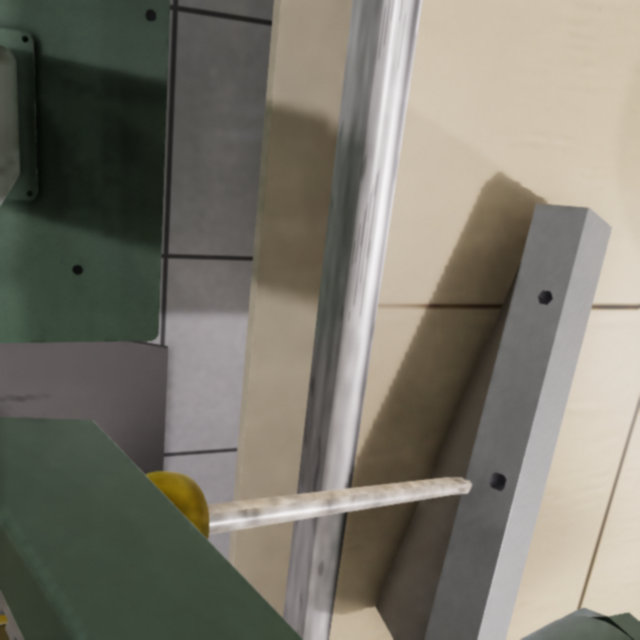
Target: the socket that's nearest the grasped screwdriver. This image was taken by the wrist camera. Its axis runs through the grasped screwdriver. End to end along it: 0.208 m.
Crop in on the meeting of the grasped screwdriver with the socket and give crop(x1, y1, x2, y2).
crop(420, 380, 560, 520)
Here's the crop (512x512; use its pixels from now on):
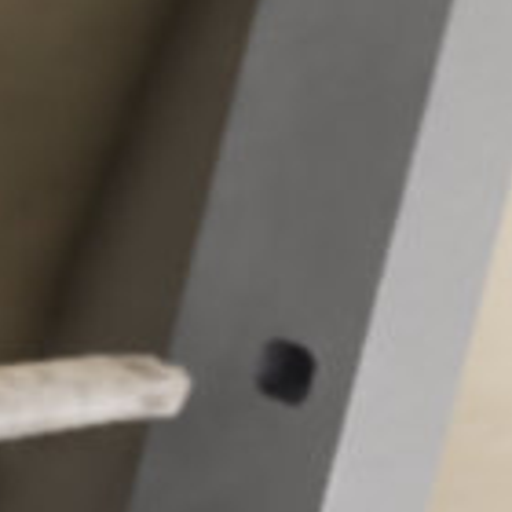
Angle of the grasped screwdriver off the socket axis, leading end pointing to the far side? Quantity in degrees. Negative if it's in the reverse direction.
1
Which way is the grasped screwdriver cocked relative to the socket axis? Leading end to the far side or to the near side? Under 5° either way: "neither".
neither
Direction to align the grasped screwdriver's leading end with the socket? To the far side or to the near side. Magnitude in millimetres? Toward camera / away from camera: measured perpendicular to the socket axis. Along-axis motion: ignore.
Far side, 4.5 mm
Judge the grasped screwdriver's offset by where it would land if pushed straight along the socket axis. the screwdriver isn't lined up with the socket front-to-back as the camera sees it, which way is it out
forward, toward the camera
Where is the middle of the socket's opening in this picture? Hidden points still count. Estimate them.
[284, 371]
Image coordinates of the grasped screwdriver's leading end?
[184, 383]
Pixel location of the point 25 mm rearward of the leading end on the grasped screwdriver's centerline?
[52, 400]
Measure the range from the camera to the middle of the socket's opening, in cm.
26.3 cm
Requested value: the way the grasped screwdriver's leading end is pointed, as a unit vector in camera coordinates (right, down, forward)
[0.62, 0.14, 0.77]
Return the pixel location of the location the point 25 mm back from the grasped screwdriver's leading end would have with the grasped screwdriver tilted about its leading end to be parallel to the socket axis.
[48, 397]
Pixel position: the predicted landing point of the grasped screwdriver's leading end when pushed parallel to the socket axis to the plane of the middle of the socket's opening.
[326, 369]
